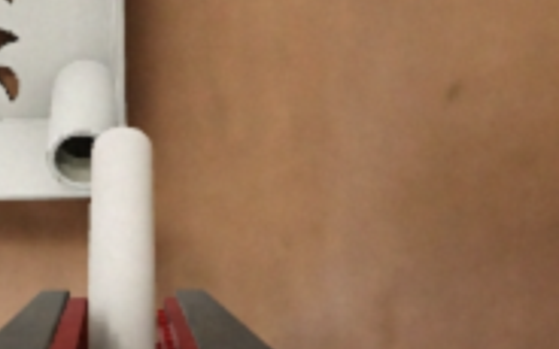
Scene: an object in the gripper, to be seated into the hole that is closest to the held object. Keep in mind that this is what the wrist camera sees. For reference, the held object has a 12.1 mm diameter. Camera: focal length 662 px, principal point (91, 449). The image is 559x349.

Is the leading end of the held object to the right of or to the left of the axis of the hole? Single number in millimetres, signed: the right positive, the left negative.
8.3

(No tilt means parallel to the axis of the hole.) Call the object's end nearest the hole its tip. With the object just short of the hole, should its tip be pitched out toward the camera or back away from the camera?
Back away from the camera

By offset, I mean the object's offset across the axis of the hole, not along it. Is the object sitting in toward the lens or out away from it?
in

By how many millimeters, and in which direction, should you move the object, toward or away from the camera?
9.5 mm away from the camera

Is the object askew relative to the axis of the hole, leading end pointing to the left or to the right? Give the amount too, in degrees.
left, 1°

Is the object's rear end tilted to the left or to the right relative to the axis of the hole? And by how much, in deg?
right, 1°
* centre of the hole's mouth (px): (82, 161)
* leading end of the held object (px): (122, 151)
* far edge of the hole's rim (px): (82, 185)
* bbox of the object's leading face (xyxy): [92, 125, 152, 174]
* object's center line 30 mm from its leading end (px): (121, 271)
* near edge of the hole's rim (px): (82, 136)
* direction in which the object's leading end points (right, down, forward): [0.02, -0.92, 0.39]
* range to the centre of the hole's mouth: 16.0 cm
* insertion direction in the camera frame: [0.03, -0.88, 0.48]
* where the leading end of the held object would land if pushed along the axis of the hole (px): (122, 124)
